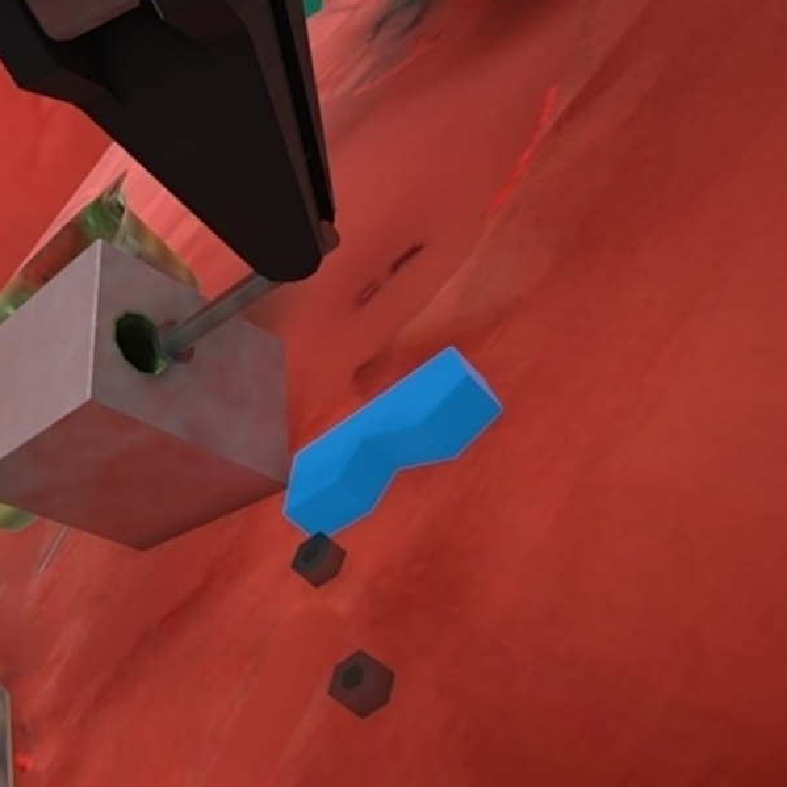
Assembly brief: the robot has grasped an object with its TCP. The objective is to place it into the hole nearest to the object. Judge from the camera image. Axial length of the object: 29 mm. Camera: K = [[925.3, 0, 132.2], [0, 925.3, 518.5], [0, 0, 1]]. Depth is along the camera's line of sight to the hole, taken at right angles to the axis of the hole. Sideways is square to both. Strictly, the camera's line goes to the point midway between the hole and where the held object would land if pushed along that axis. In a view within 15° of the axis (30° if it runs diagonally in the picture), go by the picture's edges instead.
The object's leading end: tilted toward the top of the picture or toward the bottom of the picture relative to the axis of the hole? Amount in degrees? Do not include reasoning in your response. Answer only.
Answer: Down, 1°
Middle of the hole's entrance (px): (141, 343)
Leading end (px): (165, 349)
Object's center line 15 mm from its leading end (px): (243, 294)
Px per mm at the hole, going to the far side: 4.9
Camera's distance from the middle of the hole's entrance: 12.5 cm
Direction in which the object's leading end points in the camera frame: [-0.60, 0.30, 0.75]
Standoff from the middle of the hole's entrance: 2.4 mm
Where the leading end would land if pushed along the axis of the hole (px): (153, 356)
